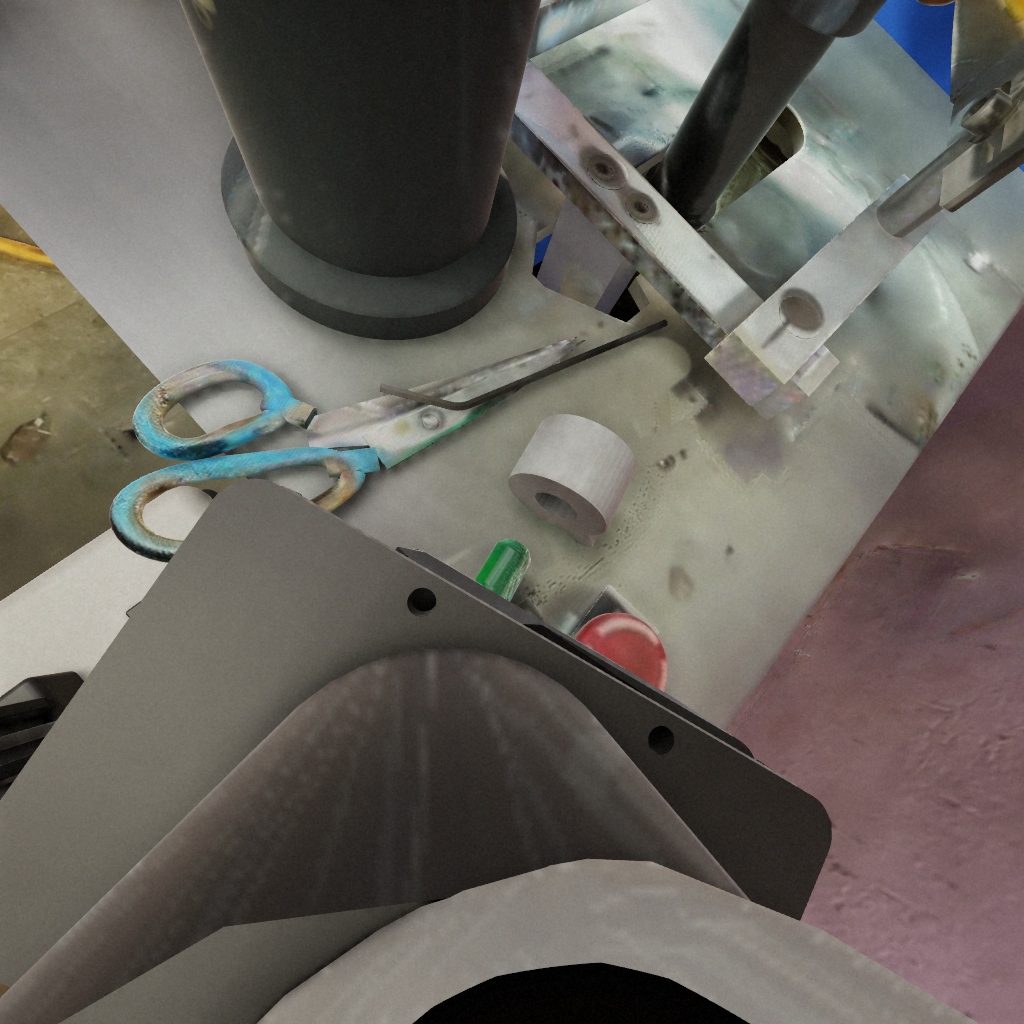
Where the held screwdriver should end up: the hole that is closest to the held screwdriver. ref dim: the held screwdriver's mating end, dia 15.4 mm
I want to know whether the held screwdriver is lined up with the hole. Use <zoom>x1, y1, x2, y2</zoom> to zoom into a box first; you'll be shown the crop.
<zoom>450, 450, 630, 630</zoom>
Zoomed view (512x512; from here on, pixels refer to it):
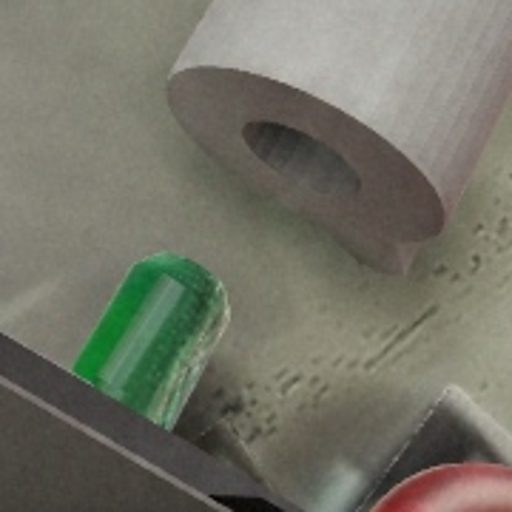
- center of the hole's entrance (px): (300, 159)
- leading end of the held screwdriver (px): (194, 267)
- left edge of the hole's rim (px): (242, 127)
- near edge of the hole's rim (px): (314, 137)
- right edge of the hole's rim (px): (360, 191)
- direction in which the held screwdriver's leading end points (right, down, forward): [0.48, -0.83, 0.30]
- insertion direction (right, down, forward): [0.48, -0.82, 0.31]
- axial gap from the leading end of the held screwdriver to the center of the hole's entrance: 20.4 mm
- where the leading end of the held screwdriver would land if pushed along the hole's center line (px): (262, 144)
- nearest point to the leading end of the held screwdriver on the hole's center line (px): (233, 284)
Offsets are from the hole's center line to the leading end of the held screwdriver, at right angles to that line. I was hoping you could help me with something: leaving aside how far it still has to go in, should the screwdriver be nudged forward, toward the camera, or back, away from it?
forward
